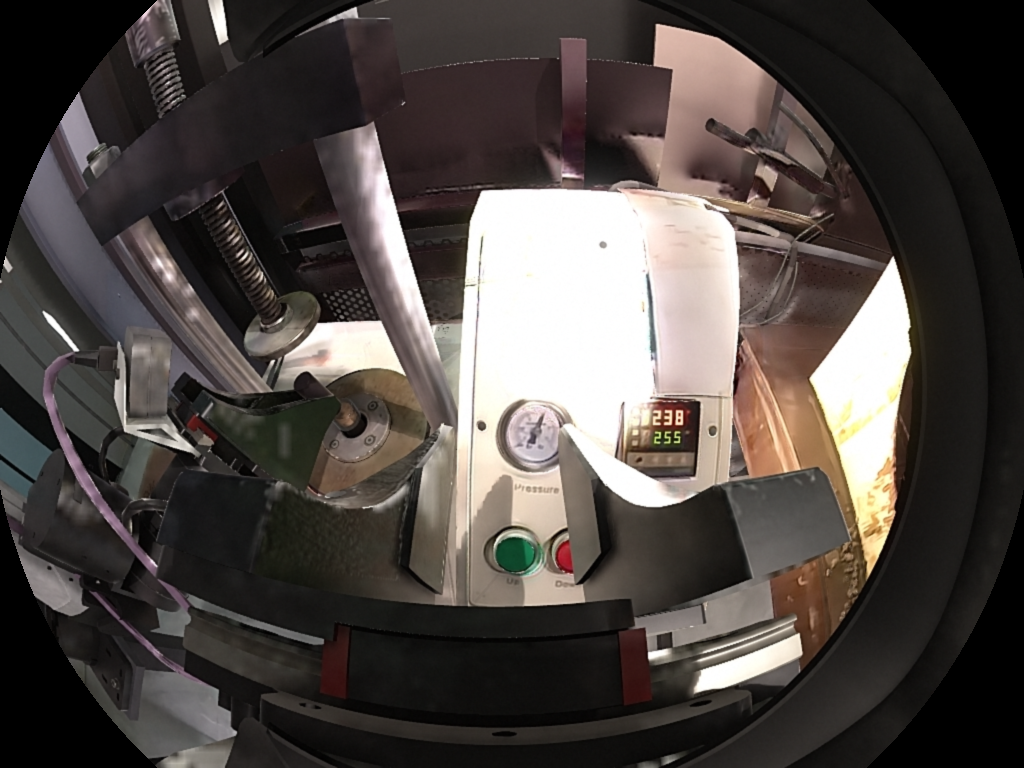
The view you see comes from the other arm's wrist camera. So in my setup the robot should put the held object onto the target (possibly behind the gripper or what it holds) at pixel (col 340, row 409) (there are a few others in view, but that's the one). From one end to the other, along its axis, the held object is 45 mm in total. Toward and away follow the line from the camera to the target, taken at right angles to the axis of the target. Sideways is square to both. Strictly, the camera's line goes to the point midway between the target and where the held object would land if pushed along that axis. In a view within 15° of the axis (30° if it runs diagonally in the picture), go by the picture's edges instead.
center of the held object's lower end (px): [333, 408]
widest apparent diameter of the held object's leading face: 21 px
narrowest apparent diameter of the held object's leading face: 14 px
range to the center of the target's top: 31.9 cm
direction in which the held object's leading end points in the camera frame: [0.18, 0.52, 0.83]
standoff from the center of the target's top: 5 mm
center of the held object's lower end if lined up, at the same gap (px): [337, 405]
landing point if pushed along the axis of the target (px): [336, 412]

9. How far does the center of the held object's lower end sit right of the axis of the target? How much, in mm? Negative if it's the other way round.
-5

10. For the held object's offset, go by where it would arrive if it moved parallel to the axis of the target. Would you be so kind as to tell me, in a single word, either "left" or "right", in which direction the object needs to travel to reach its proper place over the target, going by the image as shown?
right

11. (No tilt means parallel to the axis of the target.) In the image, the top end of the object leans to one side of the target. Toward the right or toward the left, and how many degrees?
Toward the left, 8°

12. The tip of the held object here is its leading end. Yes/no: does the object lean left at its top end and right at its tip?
yes
